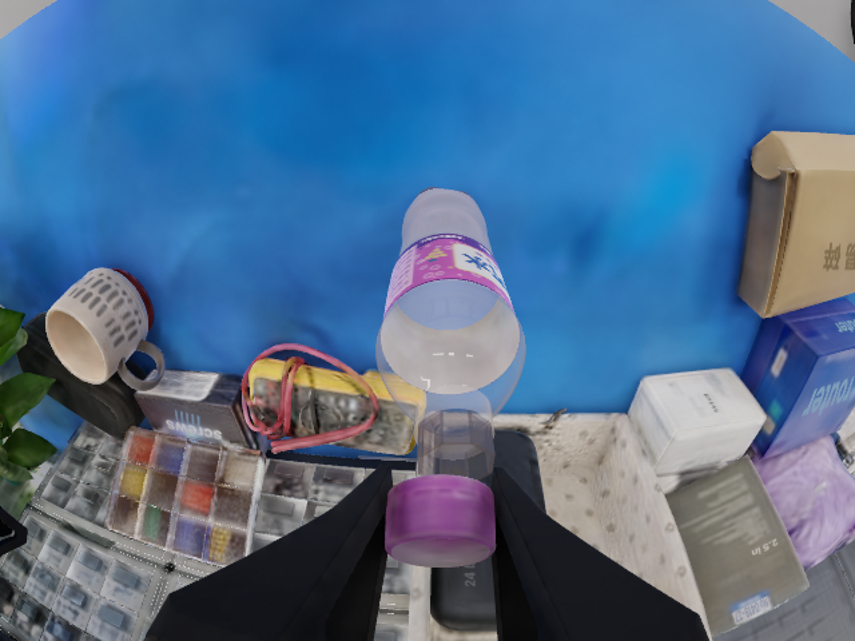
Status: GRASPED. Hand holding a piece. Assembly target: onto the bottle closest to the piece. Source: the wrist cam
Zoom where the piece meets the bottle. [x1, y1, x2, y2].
[340, 380, 560, 600]
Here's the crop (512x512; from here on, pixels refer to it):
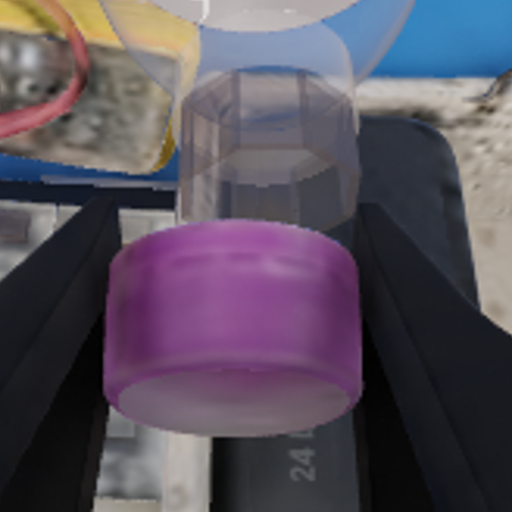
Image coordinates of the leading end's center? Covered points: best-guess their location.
[233, 277]
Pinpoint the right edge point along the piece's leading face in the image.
[357, 272]
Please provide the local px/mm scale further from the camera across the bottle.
4.4
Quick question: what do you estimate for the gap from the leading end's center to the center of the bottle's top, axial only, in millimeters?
12.0 mm
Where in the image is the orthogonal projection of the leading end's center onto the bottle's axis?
[272, 276]
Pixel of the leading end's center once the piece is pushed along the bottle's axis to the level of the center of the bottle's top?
[232, 199]
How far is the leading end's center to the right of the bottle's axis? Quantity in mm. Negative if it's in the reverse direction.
-4.7
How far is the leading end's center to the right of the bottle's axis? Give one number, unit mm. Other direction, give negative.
-4.7
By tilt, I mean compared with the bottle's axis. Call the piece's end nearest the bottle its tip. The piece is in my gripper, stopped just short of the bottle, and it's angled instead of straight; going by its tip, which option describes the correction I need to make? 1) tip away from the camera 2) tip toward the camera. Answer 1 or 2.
1
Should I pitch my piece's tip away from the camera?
Yes.
